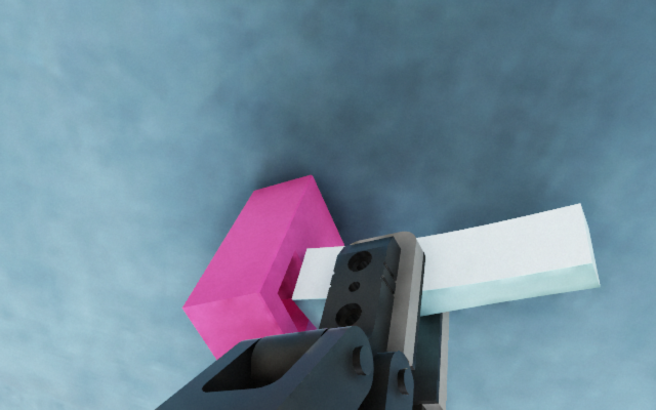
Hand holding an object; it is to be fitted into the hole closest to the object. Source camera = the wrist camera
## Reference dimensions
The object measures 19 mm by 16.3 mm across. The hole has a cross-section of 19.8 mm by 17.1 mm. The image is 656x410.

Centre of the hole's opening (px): [298, 293]
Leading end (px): [313, 290]
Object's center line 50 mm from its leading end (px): [478, 259]
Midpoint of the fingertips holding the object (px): [394, 288]
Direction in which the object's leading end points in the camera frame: [-0.86, 0.23, 0.46]
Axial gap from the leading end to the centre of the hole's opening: 1.8 mm
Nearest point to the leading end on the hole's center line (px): [304, 292]
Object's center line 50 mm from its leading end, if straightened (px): [482, 256]
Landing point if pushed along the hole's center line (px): [308, 291]
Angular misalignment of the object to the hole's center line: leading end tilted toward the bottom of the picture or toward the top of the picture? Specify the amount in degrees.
0°
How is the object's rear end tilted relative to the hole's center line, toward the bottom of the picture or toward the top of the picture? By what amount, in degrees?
0°
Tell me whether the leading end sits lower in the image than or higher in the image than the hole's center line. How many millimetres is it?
Higher, 0.1 mm
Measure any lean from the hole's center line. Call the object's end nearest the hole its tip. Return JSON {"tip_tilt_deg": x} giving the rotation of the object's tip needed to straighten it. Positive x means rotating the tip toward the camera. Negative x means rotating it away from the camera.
{"tip_tilt_deg": 7}
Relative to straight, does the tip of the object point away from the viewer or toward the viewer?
away
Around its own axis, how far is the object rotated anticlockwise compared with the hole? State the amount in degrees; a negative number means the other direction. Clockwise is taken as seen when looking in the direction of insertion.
11
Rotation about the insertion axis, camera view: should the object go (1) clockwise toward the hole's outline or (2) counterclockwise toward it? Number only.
1
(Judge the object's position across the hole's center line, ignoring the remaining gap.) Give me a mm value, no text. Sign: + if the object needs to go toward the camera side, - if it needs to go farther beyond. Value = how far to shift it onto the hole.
6.5
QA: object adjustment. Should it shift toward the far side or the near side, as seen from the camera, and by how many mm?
Near side, 6.5 mm
